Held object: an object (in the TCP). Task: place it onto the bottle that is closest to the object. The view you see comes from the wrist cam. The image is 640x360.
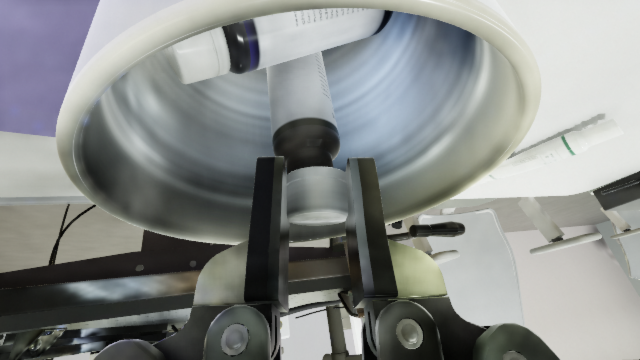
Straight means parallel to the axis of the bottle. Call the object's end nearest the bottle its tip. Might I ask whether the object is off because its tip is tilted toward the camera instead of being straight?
Yes
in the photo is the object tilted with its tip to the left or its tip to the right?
right
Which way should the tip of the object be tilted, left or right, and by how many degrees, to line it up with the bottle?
Left, 7 degrees
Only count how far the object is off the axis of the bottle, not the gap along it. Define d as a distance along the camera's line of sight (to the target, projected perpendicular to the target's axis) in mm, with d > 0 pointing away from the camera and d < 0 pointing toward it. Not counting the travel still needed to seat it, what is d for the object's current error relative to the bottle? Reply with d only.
-1.7
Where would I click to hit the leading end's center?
(317, 179)
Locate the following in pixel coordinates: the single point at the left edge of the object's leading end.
(284, 180)
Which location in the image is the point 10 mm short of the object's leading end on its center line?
(317, 208)
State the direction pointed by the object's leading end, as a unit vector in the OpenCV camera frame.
[-0.03, -0.93, 0.36]
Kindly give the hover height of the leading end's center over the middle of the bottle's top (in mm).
3.5
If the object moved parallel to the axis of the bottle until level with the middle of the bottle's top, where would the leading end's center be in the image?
(315, 169)
